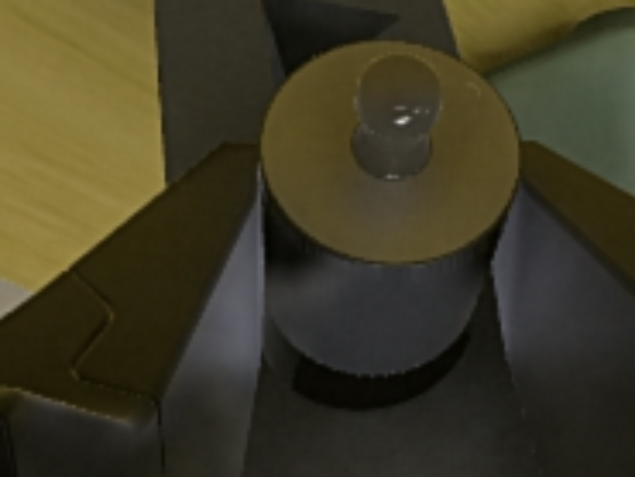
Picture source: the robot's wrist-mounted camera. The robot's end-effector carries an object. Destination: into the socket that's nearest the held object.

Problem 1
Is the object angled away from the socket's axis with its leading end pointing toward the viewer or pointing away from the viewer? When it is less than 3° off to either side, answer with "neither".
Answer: Away

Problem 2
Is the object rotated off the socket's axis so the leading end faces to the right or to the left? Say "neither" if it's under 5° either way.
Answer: Left

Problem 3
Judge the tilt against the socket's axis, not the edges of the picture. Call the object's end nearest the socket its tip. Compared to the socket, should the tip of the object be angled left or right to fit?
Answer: Right.

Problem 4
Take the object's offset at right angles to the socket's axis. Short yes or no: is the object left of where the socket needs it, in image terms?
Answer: No

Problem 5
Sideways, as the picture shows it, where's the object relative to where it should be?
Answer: Too far right
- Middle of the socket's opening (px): (365, 308)
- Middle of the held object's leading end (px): (370, 274)
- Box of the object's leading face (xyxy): [261, 180, 478, 376]
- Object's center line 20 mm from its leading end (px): (385, 184)
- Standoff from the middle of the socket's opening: 7.7 mm
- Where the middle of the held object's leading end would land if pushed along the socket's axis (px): (379, 306)
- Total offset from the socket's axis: 1.6 mm
